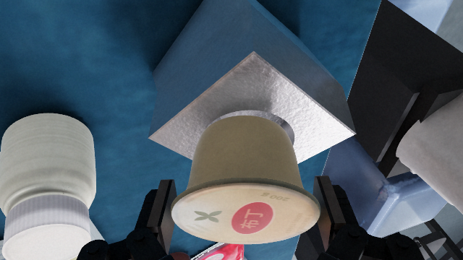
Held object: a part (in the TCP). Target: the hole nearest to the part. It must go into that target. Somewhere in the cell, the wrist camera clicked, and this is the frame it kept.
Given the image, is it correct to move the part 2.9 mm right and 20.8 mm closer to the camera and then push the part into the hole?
Not yet. That move goes the wrong way. Shift the part 2.9 mm right and 20.8 mm farther from the camera. Then push it straight in.
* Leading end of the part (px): (244, 141)
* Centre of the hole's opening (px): (248, 141)
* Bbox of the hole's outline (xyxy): [202, 110, 294, 166]
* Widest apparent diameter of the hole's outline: 92 px
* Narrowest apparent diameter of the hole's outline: 56 px
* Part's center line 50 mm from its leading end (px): (245, 218)
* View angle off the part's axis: 54.1°
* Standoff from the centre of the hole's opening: 16.3 mm
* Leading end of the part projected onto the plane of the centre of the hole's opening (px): (243, 121)
